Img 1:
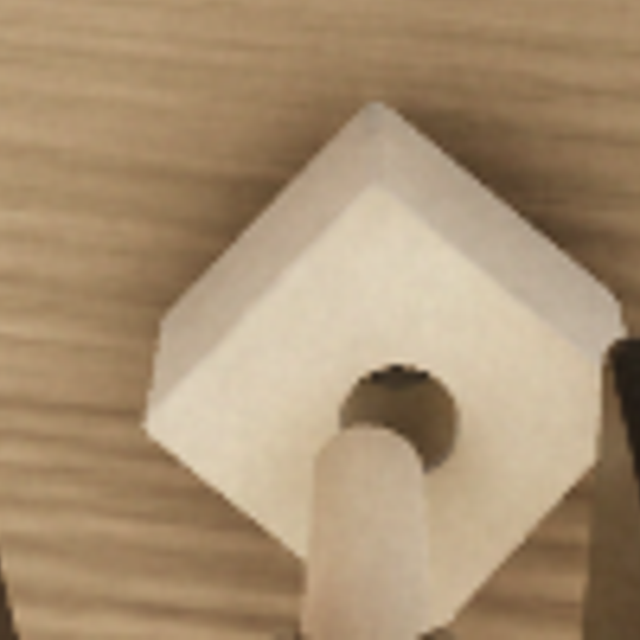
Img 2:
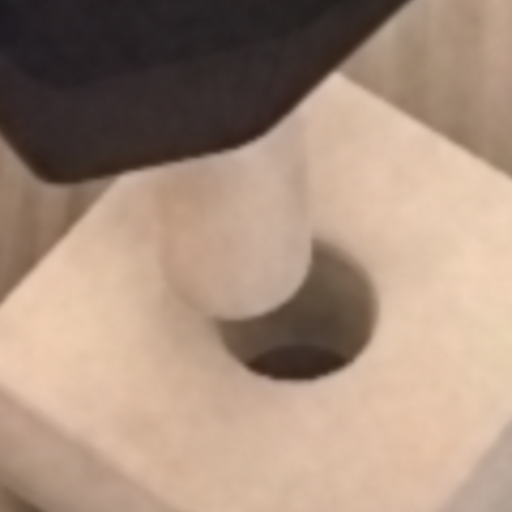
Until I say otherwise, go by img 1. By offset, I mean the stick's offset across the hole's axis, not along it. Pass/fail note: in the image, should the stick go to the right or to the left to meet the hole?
To the right
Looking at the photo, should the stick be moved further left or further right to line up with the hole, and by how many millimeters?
Further right, 3 mm
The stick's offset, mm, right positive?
-3 mm
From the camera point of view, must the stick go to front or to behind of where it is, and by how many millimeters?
To front, 3 mm
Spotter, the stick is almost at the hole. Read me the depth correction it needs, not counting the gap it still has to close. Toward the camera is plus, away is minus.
+3 mm
